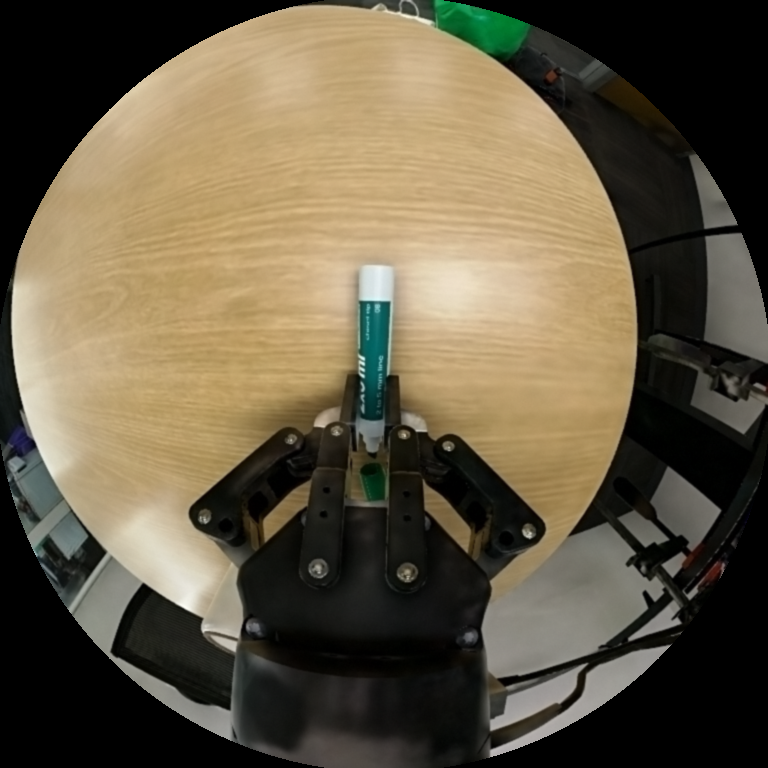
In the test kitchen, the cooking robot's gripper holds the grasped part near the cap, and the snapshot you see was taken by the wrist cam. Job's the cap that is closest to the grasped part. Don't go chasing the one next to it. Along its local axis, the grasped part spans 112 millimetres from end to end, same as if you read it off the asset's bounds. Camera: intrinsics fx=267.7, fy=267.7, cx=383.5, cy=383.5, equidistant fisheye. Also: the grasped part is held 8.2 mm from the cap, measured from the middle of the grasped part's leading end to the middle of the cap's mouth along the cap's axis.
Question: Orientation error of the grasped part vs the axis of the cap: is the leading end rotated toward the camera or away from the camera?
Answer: away
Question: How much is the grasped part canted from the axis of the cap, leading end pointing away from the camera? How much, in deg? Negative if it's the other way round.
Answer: +3
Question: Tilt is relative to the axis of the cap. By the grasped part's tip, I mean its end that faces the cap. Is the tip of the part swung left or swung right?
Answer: It's swung left.
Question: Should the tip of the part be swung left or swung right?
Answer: It should be swung right.
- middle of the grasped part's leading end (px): [373, 457]
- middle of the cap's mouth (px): [370, 469]
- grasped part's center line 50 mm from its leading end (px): [375, 382]
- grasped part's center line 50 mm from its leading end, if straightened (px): [353, 383]
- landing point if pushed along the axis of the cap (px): [376, 467]
